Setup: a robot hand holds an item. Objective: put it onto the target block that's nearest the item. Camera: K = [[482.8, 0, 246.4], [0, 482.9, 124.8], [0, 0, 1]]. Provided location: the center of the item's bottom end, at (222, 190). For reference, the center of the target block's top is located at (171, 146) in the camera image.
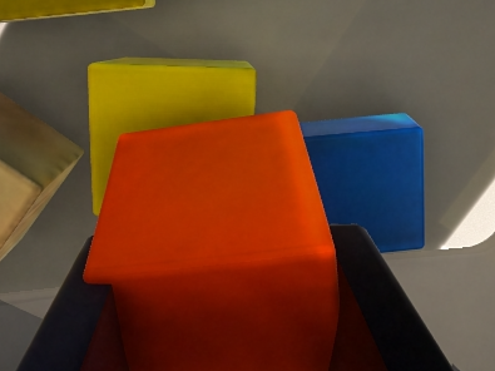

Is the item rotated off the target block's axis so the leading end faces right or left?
Left

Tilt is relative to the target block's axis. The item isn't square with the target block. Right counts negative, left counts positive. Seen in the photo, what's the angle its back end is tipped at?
-4°

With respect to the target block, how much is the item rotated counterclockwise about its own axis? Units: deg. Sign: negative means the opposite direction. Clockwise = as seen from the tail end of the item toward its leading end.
+12

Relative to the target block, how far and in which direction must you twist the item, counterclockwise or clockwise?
Twist it 12° clockwise.

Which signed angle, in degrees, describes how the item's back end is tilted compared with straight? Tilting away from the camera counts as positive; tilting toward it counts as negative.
+21°

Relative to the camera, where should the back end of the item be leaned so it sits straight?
Toward the camera

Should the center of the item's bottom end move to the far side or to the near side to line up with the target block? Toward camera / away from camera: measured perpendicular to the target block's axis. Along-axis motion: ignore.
Near side

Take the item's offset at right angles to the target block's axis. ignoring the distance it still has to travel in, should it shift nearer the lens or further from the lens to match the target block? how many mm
nearer the lens, 3.8 mm

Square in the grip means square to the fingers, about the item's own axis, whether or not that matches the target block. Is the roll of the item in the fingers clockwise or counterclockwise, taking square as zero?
Counterclockwise

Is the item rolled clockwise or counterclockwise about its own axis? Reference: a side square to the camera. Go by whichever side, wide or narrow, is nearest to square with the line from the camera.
Counterclockwise
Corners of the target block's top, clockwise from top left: (85, 62), (257, 69), (249, 222), (89, 218)
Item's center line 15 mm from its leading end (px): (221, 257)
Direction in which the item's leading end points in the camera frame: [-0.03, -0.55, 0.83]
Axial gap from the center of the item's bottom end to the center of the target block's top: 7.3 mm
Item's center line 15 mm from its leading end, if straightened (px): (221, 226)
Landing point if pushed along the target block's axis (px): (222, 177)
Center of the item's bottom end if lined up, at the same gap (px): (166, 157)
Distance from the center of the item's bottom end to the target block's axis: 11.4 mm
